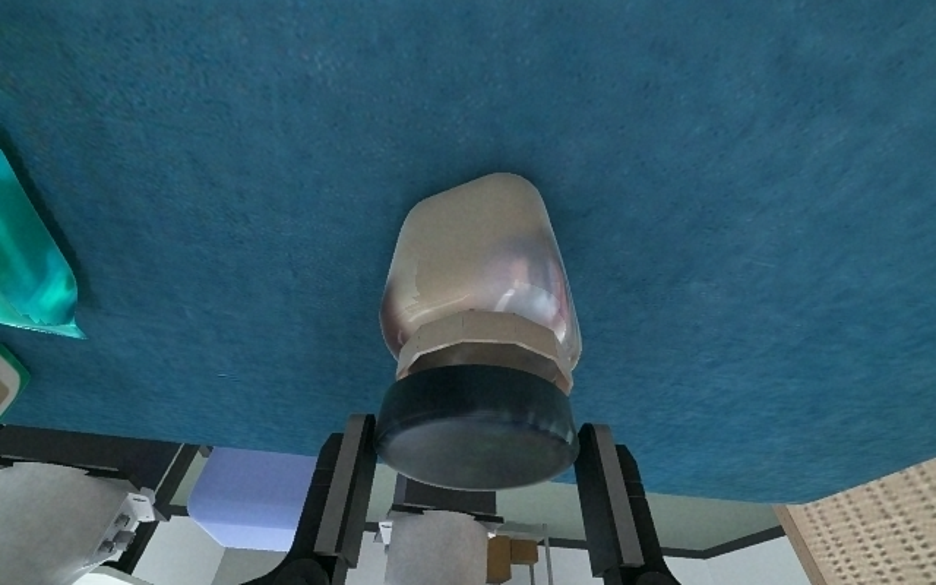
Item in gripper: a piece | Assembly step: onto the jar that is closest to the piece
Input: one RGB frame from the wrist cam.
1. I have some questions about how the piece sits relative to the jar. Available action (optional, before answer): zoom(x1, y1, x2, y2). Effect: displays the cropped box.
zoom(370, 210, 670, 510)
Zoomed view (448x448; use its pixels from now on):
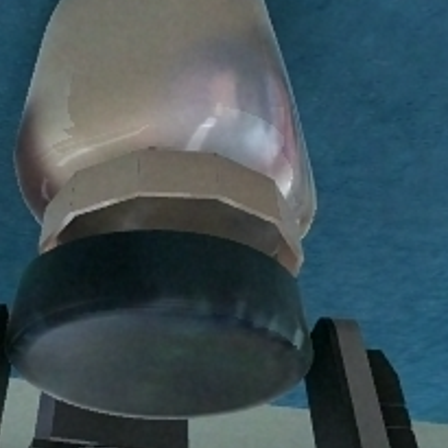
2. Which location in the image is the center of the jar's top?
[169, 271]
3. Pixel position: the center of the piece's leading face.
[158, 310]
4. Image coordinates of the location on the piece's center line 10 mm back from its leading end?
[157, 353]
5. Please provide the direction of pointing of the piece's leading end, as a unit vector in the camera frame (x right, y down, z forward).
[0.03, -0.72, 0.70]
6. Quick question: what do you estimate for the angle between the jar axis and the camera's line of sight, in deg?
60
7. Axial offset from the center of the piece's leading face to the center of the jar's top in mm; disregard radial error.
7.0 mm
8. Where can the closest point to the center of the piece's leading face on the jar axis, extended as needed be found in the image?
[169, 299]
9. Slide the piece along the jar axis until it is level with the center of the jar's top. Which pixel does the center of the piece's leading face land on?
[158, 283]
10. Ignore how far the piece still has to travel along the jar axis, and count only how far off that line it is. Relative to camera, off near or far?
Far
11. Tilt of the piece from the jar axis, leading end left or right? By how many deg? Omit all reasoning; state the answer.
0°
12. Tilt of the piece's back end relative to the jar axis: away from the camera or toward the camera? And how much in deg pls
1° away
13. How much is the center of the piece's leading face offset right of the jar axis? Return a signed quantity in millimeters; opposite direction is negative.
-2.6
